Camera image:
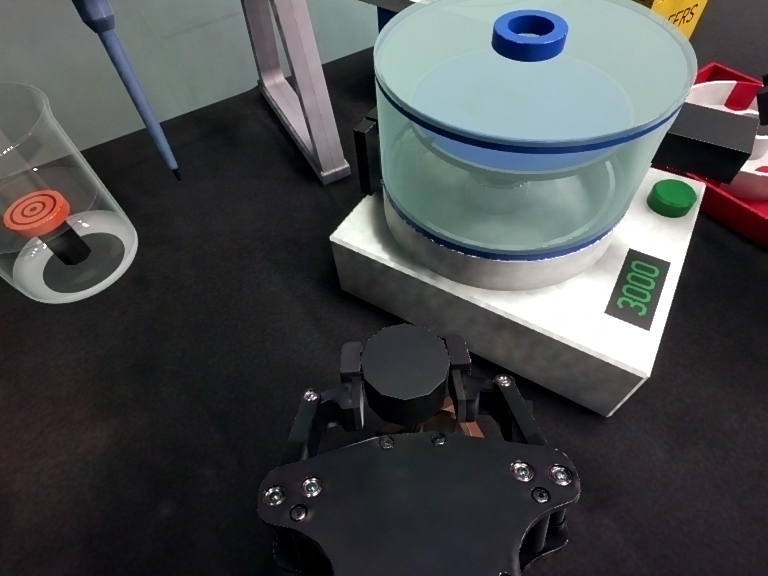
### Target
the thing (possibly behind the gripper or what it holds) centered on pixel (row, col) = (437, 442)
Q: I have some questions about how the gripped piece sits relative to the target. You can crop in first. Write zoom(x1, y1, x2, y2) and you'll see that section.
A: zoom(320, 290, 510, 480)
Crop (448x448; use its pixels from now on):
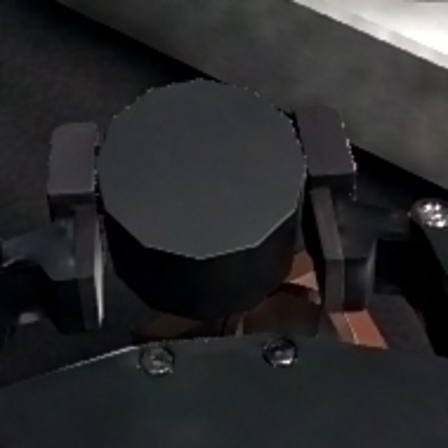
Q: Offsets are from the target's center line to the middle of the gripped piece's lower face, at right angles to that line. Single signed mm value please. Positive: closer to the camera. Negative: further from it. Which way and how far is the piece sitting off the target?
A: -16
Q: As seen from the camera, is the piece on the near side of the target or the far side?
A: far
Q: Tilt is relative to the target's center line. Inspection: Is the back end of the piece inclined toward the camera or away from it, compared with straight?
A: The back end is inclined 6° away from the camera.
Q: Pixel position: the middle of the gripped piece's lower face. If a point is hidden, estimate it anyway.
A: (202, 230)
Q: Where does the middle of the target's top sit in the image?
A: (287, 347)
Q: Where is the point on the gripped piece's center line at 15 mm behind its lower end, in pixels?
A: (200, 185)
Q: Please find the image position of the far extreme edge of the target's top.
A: (289, 280)
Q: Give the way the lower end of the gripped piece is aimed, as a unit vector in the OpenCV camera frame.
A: [0.05, 0.67, 0.74]
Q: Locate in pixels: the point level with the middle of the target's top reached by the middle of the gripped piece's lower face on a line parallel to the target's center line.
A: (203, 256)
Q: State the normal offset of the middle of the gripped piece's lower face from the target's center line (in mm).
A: 23
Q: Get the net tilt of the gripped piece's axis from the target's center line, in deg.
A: 6
